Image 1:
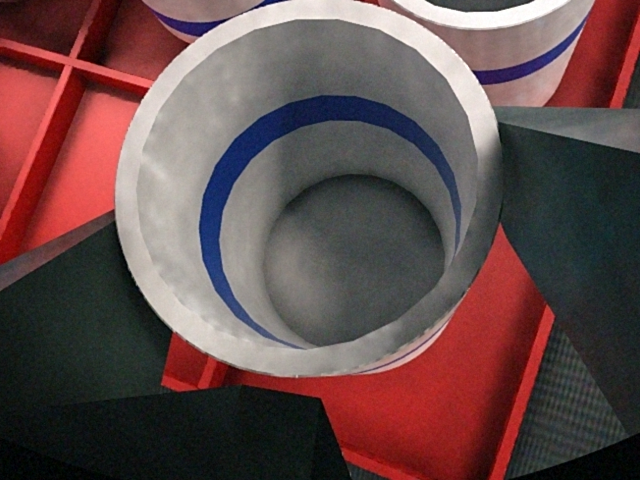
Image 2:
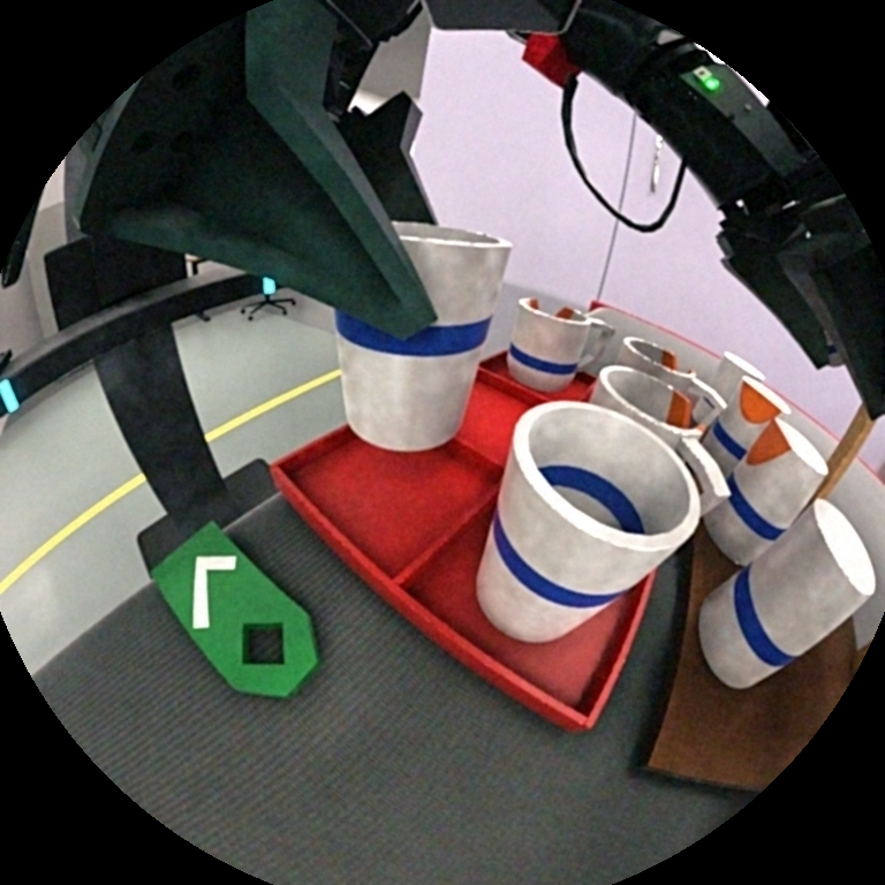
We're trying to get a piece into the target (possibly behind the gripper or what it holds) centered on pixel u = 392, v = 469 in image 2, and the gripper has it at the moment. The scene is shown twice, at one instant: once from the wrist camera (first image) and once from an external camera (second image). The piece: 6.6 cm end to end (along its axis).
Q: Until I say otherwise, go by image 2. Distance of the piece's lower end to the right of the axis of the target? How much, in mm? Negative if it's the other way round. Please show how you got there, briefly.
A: Leading end at [404, 411], target at [392, 469]
Gap along the axis ≈ 30.2 mm
Pushed straight in, it lands at [402, 468]
Its miss has a component of 9.1 px right
Scale that way ≈ 2.28 px/mm
Offset = 9.1 / 2.28 = 4.0 mm
Answer: 4.0
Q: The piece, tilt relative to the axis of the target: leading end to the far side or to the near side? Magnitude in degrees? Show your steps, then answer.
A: If it were straight, the piece would be seen about 56° from end-on
It's seen about 53° from end-on
Its back end leans 56 - 53 = 3° to the near side, so its leading end points to the far side
Answer: far side, 3°
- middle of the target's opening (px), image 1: [385, 303]
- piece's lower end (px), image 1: [358, 272]
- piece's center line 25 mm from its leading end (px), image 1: [343, 246]
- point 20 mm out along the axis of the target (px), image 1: [374, 293]
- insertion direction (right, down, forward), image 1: [0.21, 0.20, 0.96]
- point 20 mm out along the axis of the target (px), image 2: [393, 432]
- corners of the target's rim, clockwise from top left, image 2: [276, 465], [395, 403], [509, 470], [392, 580]
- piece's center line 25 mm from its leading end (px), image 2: [409, 352]
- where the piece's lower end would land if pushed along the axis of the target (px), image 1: [377, 290]
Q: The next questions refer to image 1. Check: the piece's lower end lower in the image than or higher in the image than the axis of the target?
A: higher
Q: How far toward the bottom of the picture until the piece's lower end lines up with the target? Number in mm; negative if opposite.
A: 3.5
